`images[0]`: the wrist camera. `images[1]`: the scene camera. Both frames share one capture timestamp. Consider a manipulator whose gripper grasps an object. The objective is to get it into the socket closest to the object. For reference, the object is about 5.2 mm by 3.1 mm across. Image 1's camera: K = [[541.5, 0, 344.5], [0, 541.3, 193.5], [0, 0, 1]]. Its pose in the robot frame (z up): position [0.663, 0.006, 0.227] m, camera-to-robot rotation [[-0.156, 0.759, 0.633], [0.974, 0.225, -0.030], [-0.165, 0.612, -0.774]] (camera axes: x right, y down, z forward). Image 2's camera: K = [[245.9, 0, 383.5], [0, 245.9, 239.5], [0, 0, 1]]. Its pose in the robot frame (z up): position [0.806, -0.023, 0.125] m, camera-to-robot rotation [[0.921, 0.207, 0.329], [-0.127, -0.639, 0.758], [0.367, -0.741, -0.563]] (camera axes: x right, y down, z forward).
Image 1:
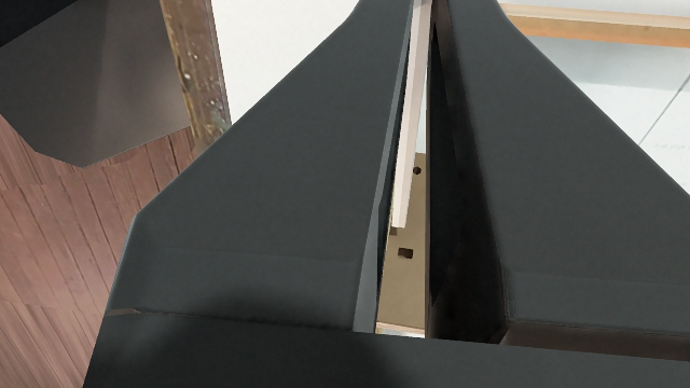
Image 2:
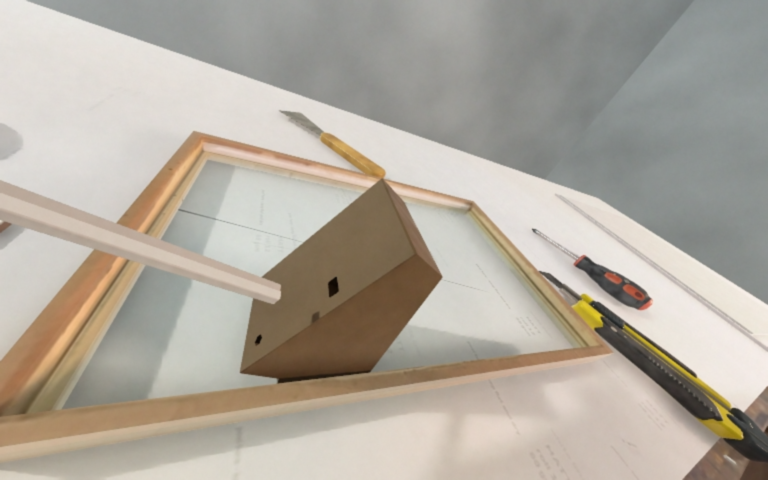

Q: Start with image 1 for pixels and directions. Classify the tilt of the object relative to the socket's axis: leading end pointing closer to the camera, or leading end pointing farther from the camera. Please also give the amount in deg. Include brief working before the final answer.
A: If it were straight, the object would be seen about 18° from end-on
It's seen about 21° from end-on
Its back end leans 21 - 18 = 3° farther from the camera, so its leading end points closer to the camera
So: closer, 3 degrees

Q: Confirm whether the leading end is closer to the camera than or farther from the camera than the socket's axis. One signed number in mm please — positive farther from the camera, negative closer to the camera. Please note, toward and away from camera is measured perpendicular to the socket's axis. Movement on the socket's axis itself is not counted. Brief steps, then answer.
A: Image 1: leading end at (398, 223), socket at (405, 253)
Image 2: leading end at (277, 294), socket at (333, 286)
Let g be the gap along the axis, d the offset away from image 1's camera, and s the offset to the right in image 1
s ≈ -4.6 mm
In image 1 it looks 10.7 mm out along the axis: 0.26 g + 0.96 d + 0.04 s = 10.7
In image 2 it looks 12.6 mm out along the axis: 0.8 g + 0.4 d + 0.44 s = 12.6
Solving: g = 14.6 mm, d = 7.4 mm
So: 7.4

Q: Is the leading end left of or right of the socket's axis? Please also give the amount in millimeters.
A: left, 4.6 mm
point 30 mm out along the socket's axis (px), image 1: (409, 231)
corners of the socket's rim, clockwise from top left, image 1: (398, 247), (413, 249), (412, 259), (397, 256)
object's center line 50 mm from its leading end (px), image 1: (404, 166)
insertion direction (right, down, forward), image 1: [0.05, 0.36, 0.93]
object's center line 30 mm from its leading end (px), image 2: (142, 248)
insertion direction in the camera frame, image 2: [0.59, 0.49, 0.65]
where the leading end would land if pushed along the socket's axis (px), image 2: (317, 310)
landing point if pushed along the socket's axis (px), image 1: (397, 234)

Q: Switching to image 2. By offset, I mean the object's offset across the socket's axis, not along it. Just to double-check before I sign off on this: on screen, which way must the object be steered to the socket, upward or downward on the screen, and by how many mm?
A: Upward, 8.4 mm

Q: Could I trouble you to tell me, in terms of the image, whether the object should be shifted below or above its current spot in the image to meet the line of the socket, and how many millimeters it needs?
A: Above, 8.4 mm
